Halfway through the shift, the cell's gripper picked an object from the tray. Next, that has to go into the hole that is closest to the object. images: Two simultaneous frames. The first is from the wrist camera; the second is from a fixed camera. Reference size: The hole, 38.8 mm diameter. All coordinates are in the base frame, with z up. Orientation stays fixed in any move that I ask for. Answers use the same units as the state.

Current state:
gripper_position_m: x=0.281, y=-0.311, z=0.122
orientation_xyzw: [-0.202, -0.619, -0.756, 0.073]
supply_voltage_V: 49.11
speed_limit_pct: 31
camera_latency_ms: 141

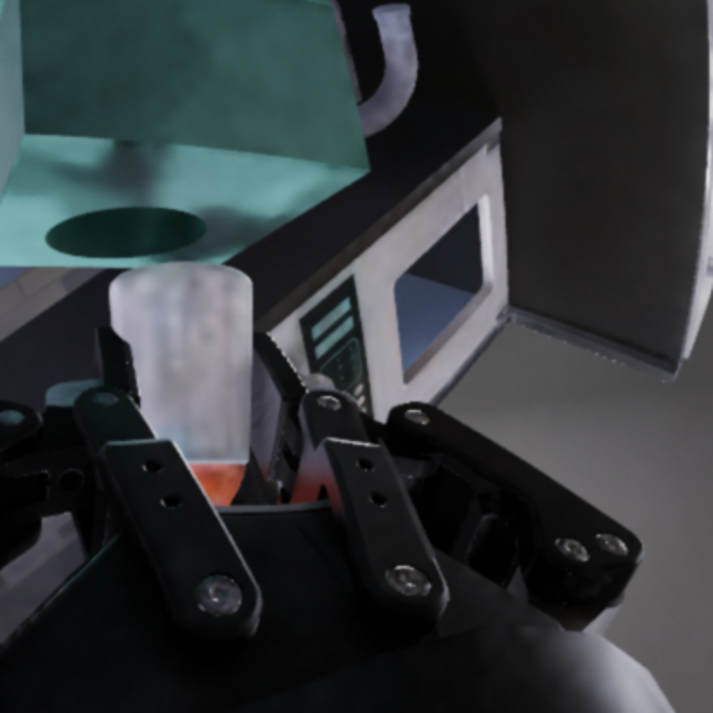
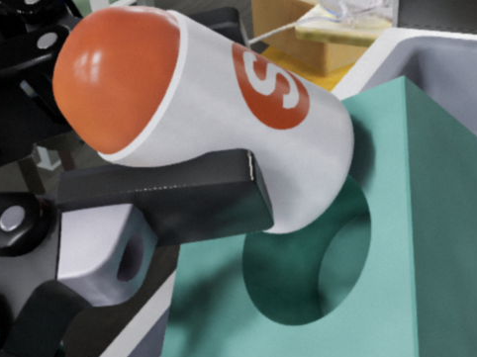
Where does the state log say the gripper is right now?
x=0.281, y=-0.311, z=0.122
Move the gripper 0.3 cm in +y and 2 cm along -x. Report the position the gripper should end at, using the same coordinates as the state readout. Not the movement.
x=0.261, y=-0.308, z=0.122
